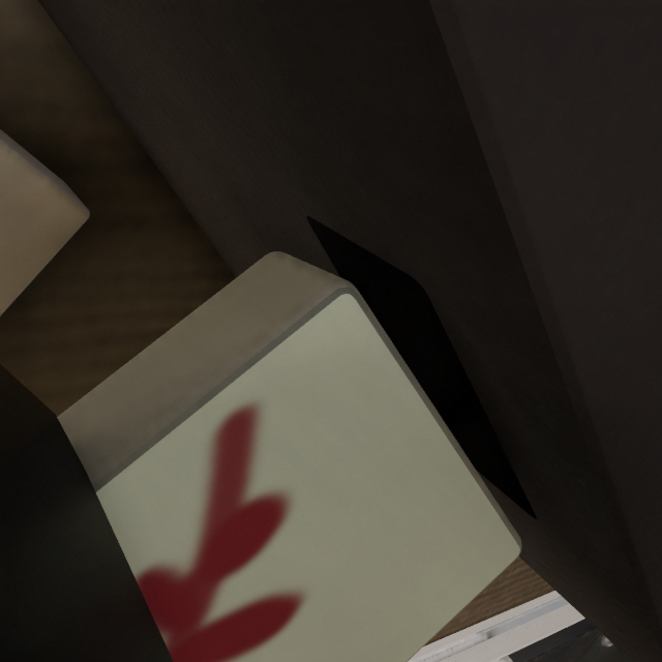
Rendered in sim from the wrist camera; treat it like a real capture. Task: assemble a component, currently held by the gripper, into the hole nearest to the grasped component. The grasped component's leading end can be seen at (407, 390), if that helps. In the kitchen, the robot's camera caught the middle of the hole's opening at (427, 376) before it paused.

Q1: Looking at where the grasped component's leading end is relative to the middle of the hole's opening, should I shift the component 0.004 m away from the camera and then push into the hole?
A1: Not yet. Twist the component 13° clockwise, as seen from its tail end. Then make that move, and push it straight in.

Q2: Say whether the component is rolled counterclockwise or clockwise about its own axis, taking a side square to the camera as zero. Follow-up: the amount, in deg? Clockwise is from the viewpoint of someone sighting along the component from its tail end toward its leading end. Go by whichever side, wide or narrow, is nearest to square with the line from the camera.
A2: clockwise, 34°
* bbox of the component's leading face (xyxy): [275, 241, 540, 540]
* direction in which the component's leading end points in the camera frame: [0.74, -0.65, 0.15]
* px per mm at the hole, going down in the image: 11.4
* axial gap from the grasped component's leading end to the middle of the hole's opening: 0.003 m
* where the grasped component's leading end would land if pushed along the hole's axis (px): (432, 368)
